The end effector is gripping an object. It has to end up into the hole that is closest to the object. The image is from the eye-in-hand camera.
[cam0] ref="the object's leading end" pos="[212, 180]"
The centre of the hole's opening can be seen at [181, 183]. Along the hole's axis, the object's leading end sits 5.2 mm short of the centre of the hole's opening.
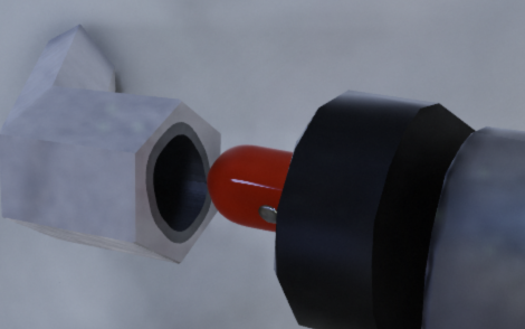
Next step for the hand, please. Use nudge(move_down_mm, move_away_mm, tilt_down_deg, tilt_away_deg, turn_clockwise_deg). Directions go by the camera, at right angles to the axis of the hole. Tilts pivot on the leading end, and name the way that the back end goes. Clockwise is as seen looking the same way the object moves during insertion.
nudge(1.7, -3.4, -1, -1, 0)

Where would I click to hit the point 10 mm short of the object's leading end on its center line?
[254, 186]

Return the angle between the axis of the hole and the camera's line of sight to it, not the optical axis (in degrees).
56

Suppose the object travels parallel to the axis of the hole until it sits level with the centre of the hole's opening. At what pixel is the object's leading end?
[191, 176]

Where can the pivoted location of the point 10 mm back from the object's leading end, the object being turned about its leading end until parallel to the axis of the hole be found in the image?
[254, 186]

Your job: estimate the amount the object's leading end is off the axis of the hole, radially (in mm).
4
